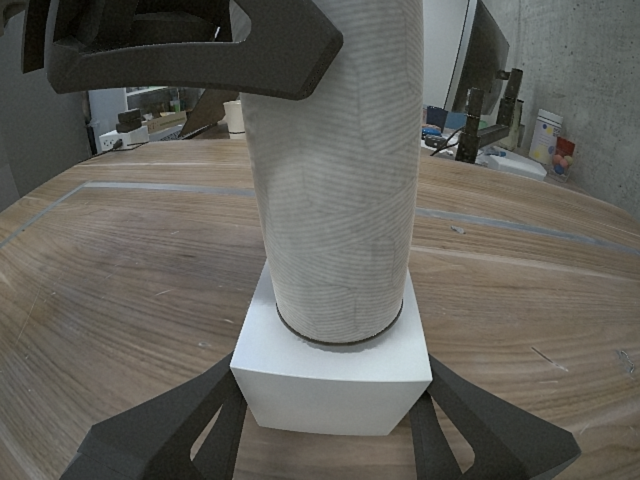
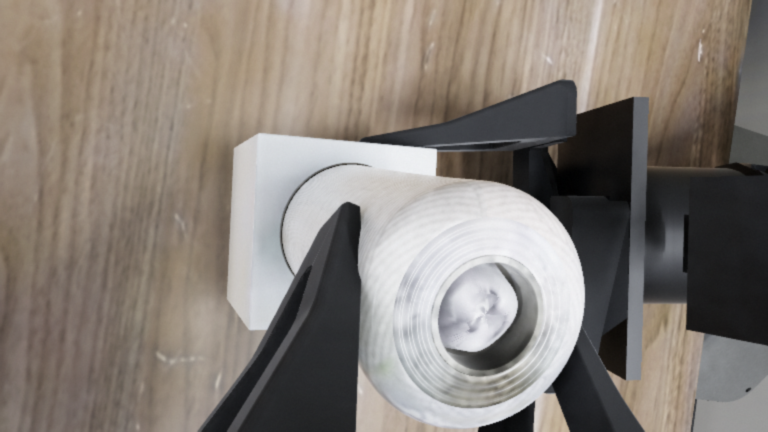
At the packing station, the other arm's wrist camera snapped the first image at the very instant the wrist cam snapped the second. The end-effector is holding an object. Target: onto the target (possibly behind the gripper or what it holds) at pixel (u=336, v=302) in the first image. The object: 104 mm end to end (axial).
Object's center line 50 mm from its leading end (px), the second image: [395, 260]
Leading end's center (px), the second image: [349, 232]
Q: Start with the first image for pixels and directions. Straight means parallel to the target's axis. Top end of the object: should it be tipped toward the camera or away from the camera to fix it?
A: toward
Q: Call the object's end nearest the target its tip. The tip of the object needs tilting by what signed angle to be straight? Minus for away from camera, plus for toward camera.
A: -2.5°
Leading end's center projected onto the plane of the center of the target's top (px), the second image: [346, 232]
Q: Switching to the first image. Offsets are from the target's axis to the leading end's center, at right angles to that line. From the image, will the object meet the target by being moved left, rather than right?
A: Yes
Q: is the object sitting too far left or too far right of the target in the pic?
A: too far right
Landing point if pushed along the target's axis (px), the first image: [338, 302]
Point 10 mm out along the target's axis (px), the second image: [356, 236]
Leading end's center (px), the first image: [339, 296]
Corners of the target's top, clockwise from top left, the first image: [270, 246], [406, 256], [434, 380], [227, 366]
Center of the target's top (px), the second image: [348, 234]
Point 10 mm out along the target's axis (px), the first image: [338, 284]
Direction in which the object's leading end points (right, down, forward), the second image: [-0.30, -0.12, 0.95]
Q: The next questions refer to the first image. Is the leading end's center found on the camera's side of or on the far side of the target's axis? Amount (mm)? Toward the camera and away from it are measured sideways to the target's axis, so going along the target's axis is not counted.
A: Far side, 0.6 mm
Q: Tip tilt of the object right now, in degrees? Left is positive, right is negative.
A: -5.6°
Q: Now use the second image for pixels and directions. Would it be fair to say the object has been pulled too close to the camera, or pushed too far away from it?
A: pulled
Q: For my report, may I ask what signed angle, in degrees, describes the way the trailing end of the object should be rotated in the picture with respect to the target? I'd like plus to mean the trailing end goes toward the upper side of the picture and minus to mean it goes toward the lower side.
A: +5.8°
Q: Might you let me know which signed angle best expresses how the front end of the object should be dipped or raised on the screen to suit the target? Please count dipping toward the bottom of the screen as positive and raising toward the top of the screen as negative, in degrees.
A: +5.8°
